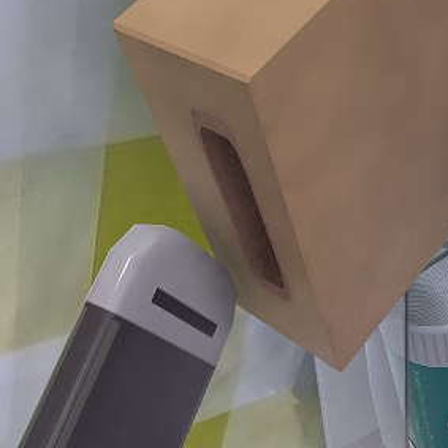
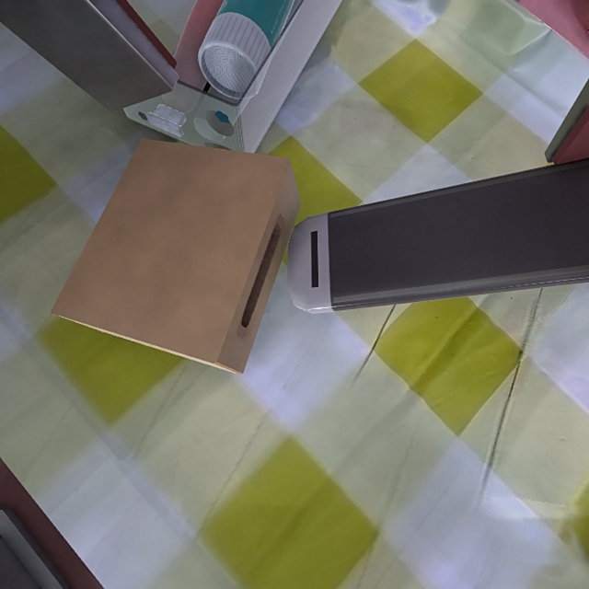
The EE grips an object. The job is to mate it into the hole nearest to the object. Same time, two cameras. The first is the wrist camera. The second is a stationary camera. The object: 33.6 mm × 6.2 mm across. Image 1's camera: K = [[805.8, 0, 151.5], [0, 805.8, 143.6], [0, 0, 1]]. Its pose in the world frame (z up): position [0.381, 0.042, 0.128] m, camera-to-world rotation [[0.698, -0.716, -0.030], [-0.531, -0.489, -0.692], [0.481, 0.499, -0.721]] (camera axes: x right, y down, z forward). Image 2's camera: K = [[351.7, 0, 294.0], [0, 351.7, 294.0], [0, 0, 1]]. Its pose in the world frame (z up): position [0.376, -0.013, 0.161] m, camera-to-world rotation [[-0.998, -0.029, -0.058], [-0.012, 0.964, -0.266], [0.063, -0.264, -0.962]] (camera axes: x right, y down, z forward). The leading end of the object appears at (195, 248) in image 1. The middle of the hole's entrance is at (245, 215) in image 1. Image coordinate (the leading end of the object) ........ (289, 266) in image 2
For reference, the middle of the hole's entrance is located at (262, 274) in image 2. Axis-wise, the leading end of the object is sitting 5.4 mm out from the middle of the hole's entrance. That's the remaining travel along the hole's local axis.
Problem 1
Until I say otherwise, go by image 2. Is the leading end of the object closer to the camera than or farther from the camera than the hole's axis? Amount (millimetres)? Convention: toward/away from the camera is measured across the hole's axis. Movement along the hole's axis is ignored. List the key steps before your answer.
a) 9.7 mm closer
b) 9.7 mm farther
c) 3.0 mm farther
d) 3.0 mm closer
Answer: Image 2: leading end at (289, 266), hole at (262, 274)
Image 1: leading end at (195, 248), hole at (245, 215)
Let g be the gap along the axis, d the offset away from image 2's camera, and s the offset downward in image 2
s ≈ -4.2 mm
In image 2 it looks 8.4 mm out along the axis: 0.94 g + 0.35 d + 0.01 s = 8.4
In image 1 it looks -2.1 mm across the axis (right is positive): -0.57 d - 0.82 s = -2.1
Solving: g = 5.4 mm, d = 9.7 mm
Answer: b

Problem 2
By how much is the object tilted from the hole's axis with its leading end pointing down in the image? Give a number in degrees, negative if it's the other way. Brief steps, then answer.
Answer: Leading end at (289, 266)
50 mm back along its center line: (454, 239)
If it were straight, that would be at (449, 301)
The difference has a component of 60.2 px up in the image
At about 3.5 px/mm, that's 60.2 / 3.5 = 17.2 mm
Its tail end leans asin(17.2 / 50) = 20° that way, so its leading end points down in the image
Answer: 20

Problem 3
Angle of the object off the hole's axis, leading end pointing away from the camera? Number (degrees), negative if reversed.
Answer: 5

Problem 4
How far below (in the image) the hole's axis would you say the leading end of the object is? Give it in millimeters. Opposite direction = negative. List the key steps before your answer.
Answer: Leading end at (289, 266), hole at (262, 274)
Gap along the axis ≈ 5.4 mm
Pushed straight in, it lands at (274, 263)
Its miss has a component of 12.9 px up in the image
Scale that way ≈ 3.12 px/mm
Offset = 12.9 / 3.12 = 4.1 mm
Answer: -4.1
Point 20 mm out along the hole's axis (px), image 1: (148, 319)
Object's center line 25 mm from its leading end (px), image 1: (126, 408)
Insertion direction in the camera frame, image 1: [0.67, -0.66, 0.34]
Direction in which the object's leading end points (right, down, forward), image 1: [0.41, -0.88, 0.24]
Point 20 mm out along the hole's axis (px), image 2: (324, 288)
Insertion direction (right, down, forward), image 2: [-0.94, -0.22, 0.26]
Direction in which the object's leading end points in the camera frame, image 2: [-0.93, 0.13, 0.34]
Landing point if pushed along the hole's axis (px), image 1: (219, 223)

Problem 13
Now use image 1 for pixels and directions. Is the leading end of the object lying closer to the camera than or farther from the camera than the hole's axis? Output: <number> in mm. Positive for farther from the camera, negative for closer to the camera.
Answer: 10.3

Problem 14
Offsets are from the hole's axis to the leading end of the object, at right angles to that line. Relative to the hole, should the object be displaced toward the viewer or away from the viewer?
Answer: Toward the viewer
